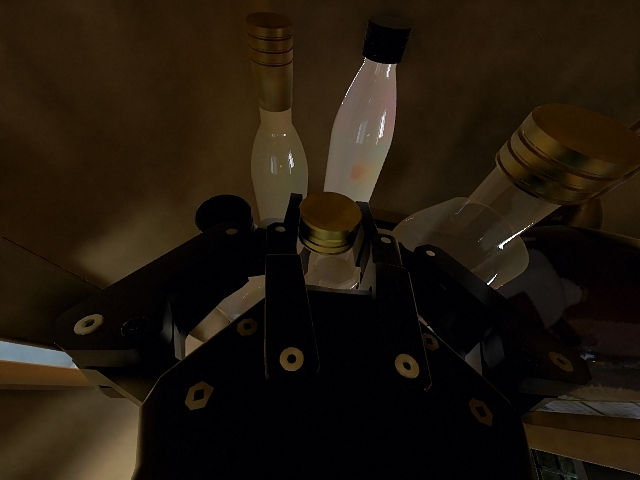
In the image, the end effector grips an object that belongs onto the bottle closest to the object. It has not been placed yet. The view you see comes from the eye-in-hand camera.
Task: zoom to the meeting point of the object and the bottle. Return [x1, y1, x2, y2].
[250, 180, 390, 320]
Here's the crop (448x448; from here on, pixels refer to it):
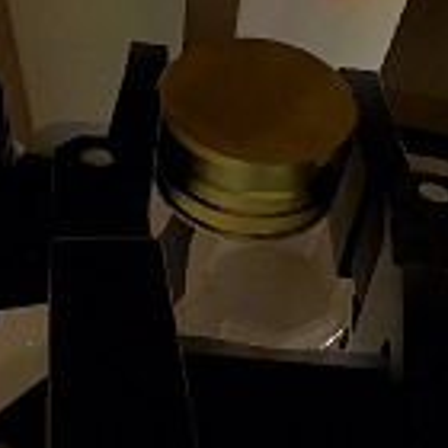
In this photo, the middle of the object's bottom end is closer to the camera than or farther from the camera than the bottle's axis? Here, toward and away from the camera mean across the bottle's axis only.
farther
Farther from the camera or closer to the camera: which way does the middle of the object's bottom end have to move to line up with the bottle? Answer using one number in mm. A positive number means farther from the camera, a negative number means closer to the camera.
-13.5
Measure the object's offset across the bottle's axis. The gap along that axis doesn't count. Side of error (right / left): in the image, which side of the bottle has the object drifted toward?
Left
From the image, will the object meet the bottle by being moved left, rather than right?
No
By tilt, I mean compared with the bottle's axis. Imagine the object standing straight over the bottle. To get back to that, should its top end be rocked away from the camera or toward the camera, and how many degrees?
Toward the camera, 9 degrees.
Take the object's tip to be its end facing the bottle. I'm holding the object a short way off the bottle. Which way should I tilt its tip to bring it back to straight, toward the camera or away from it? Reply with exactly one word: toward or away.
away
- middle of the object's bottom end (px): (245, 169)
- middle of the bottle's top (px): (278, 262)
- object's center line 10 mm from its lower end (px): (253, 129)
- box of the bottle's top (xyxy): [187, 188, 367, 348]
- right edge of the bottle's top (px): (367, 285)
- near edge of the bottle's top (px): (259, 345)
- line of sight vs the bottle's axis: 30°
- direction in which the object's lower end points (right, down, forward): [-0.11, 0.67, 0.73]
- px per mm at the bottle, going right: 5.6
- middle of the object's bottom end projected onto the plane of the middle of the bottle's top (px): (241, 189)
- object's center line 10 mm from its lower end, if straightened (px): (251, 136)
